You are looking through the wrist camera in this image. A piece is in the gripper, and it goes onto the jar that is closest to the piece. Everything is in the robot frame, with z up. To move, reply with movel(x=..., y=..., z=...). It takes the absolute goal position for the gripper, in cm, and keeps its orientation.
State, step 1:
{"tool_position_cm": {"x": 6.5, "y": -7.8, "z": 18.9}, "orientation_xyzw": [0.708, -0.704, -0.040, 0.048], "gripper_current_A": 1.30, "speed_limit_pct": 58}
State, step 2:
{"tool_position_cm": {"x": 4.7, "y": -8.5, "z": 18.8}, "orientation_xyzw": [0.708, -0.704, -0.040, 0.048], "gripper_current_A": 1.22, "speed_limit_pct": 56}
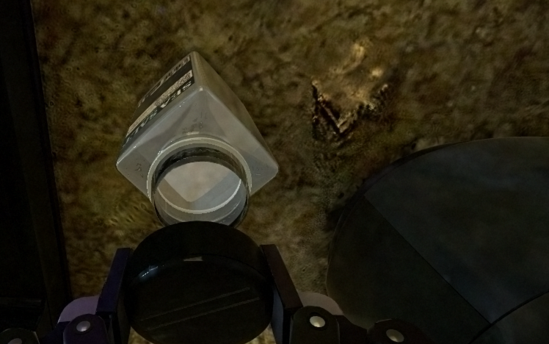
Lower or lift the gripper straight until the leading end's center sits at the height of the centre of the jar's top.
movel(x=4.7, y=-8.5, z=15.3)
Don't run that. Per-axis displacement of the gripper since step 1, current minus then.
{"x": -1.8, "y": -0.7, "z": -0.1}
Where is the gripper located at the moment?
{"x": 4.7, "y": -8.5, "z": 18.8}
